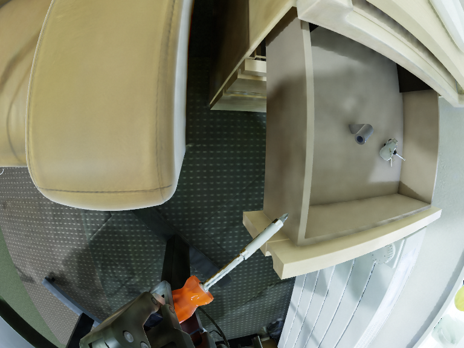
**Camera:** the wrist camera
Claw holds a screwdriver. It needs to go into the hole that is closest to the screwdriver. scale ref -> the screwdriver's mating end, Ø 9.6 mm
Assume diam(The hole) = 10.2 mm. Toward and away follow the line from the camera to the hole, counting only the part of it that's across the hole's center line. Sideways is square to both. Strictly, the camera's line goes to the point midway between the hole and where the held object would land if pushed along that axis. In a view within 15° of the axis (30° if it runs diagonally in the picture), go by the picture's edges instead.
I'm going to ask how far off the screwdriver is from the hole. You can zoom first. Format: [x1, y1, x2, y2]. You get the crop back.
[250, 90, 400, 240]
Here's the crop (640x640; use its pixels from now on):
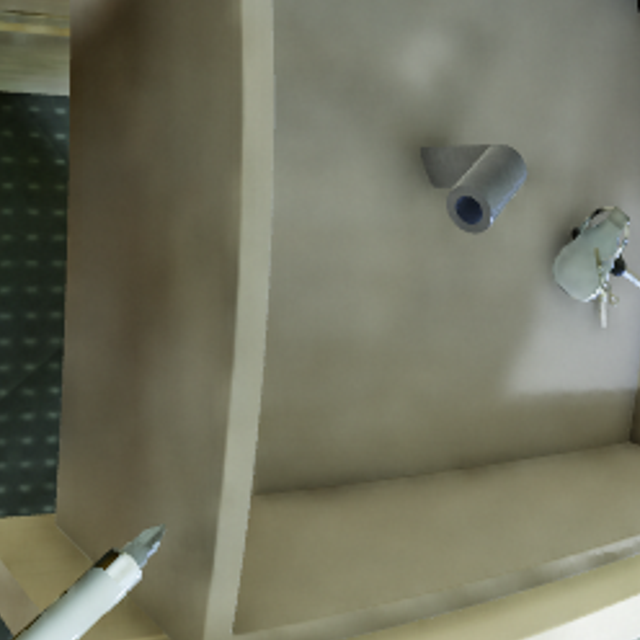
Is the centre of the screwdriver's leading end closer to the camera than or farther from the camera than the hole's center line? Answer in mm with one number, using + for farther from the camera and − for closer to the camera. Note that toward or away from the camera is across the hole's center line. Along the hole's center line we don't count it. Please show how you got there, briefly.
Leading end at (165, 525), hole at (468, 210)
Gap along the axis ≈ 154.7 mm
Pushed straight in, it lands at (471, 206)
Its miss has a component of 4.8 px closer to the camera
Scale that way ≈ 2.35 px/mm
Offset = 4.8 / 2.35 = 2.0 mm
So: -2.0
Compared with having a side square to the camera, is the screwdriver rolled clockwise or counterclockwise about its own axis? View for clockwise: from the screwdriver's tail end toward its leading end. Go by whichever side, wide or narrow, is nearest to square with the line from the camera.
Counterclockwise
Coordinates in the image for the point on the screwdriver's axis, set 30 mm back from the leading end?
(71, 615)
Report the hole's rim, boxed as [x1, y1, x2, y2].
[455, 196, 482, 224]
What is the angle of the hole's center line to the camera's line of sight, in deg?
38°
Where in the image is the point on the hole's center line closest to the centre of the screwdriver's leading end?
(162, 528)
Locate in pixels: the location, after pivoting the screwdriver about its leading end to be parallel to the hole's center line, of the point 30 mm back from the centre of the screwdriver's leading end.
(68, 612)
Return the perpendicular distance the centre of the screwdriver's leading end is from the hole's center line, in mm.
2.0 mm
